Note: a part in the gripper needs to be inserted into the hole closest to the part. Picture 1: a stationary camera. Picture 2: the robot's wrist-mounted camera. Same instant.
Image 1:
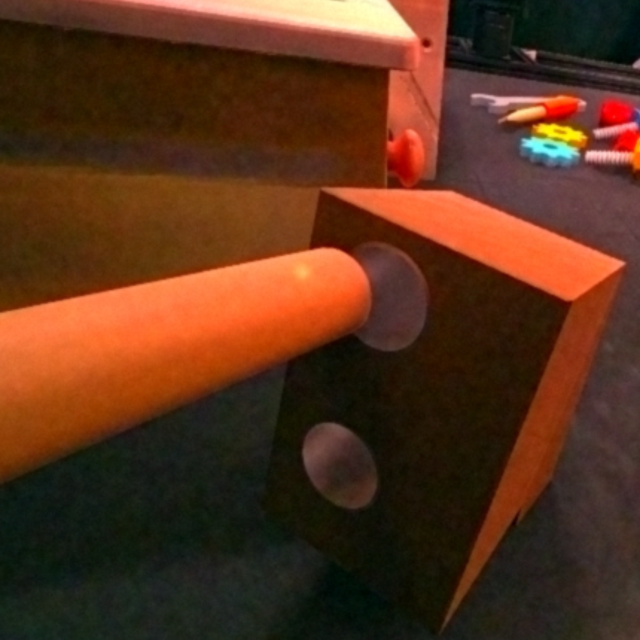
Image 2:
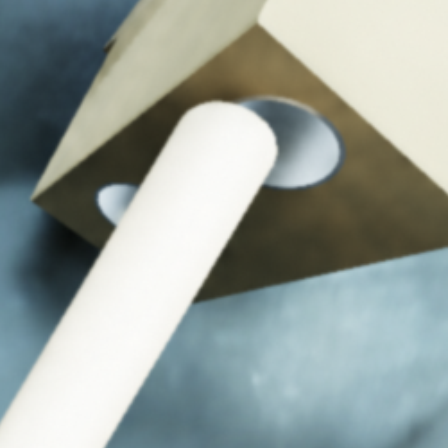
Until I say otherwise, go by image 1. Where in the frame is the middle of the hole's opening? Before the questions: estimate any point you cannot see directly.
[380, 299]
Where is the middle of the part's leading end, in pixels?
[343, 288]
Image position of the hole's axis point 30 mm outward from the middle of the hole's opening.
[212, 350]
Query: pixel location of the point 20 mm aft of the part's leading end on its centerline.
[236, 323]
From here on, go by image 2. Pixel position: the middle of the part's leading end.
[232, 130]
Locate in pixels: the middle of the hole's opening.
[272, 146]
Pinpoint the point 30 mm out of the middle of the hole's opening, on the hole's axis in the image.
[179, 324]
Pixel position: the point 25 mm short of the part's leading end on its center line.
[145, 281]
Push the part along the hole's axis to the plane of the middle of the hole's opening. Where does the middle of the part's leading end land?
[237, 121]
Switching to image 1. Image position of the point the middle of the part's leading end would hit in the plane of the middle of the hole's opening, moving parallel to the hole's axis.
[349, 287]
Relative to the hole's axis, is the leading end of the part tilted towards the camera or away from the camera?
Towards
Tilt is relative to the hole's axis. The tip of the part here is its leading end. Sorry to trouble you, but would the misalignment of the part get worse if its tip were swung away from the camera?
No
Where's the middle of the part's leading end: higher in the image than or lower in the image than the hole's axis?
Higher
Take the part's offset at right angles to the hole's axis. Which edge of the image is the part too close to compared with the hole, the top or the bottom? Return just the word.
top
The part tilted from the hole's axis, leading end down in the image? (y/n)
No
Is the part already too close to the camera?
No
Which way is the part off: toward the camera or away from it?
Away from the camera, 5.6 mm.
